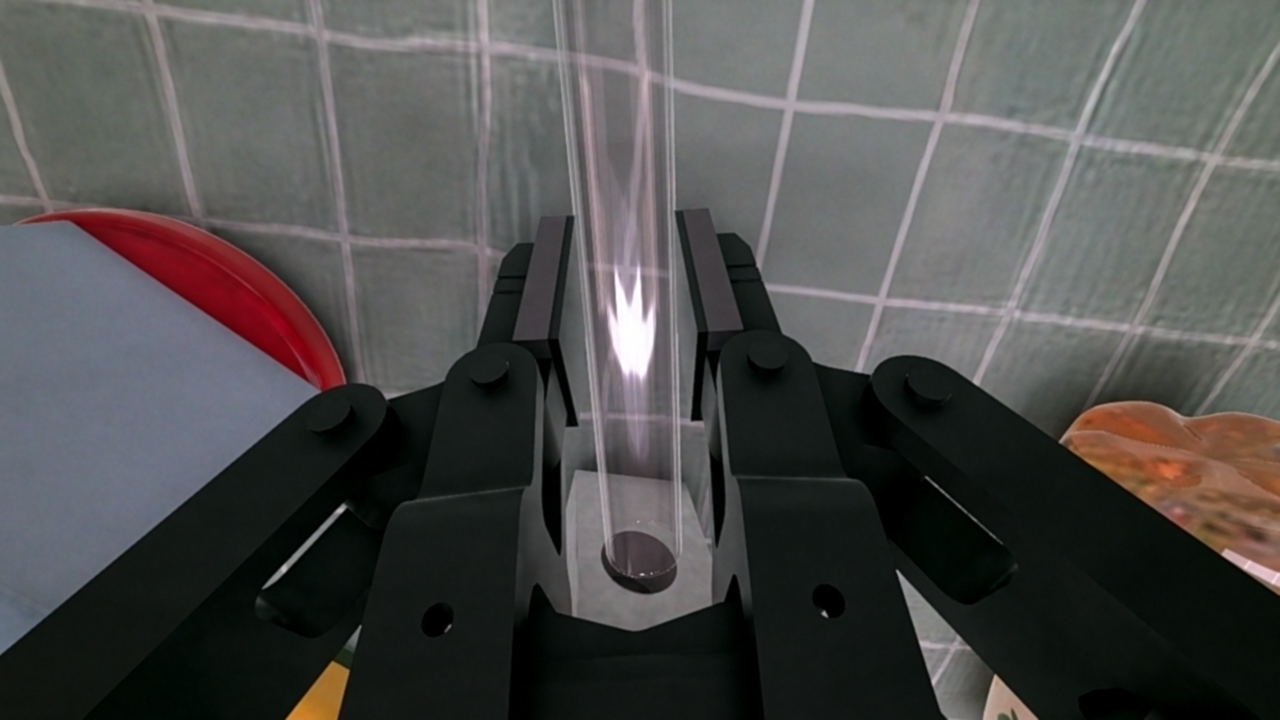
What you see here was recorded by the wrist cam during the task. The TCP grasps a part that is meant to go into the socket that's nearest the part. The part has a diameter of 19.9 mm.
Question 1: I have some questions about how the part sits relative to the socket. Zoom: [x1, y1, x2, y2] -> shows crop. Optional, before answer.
[510, 270, 960, 720]
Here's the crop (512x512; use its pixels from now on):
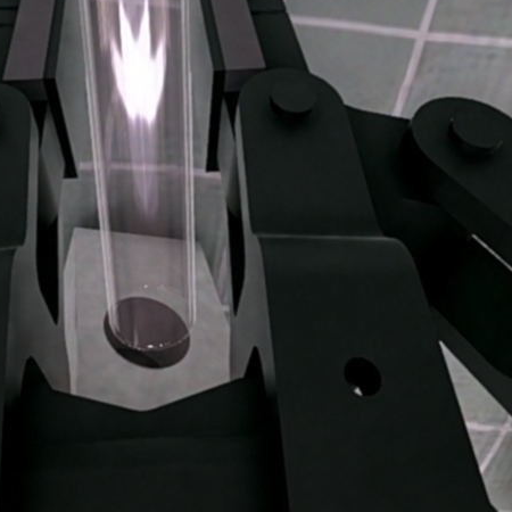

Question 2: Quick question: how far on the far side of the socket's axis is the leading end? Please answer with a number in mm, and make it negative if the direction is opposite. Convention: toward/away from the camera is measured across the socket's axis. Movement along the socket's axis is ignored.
0.5

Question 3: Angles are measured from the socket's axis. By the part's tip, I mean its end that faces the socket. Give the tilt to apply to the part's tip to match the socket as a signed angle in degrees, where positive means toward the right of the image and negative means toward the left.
-17°

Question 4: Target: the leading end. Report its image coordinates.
(152, 316)

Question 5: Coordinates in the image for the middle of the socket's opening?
(147, 330)

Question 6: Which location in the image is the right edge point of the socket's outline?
(189, 346)

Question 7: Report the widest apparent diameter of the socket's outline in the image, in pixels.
90 px

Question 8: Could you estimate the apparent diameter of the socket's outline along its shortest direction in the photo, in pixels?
67 px

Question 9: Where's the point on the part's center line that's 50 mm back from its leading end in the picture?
(141, 119)

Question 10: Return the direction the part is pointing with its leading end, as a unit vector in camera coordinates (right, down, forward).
[0.05, 0.93, 0.37]

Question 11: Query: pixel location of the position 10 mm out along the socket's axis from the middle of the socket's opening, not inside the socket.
(157, 297)

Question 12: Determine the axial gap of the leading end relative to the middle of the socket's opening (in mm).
3.9 mm

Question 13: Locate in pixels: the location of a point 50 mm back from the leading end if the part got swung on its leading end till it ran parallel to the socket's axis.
(215, 128)

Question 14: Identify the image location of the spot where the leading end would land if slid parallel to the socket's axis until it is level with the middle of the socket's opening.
(148, 328)
